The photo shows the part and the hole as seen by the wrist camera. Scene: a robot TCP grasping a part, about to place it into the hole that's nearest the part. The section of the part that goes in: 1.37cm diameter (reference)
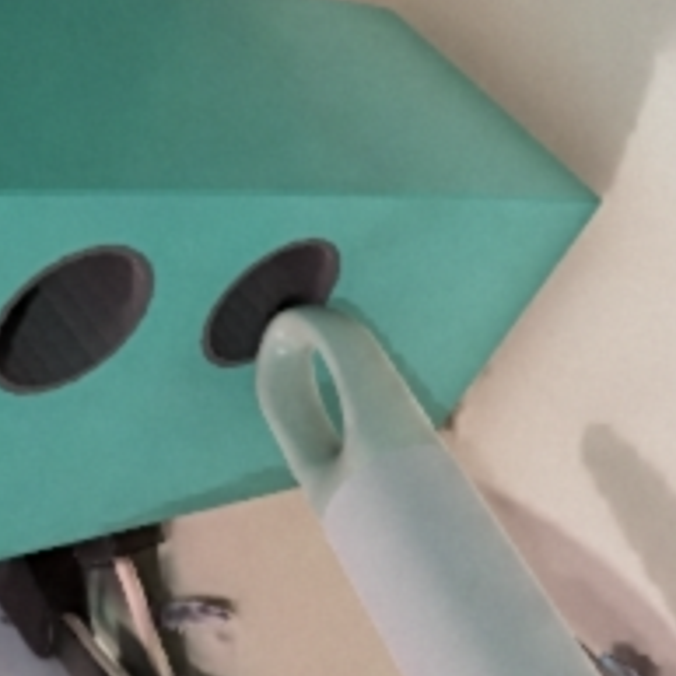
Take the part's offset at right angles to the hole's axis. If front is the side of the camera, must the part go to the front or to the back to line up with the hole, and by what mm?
To the front, 2 mm.

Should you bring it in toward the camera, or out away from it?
In toward the camera

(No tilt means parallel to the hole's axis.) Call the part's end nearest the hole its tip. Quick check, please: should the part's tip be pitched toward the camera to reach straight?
Yes

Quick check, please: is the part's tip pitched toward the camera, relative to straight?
No

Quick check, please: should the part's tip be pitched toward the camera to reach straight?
Yes

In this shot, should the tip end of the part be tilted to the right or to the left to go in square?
It should be tilted to the left.

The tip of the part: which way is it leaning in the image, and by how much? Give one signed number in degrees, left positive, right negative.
-8°
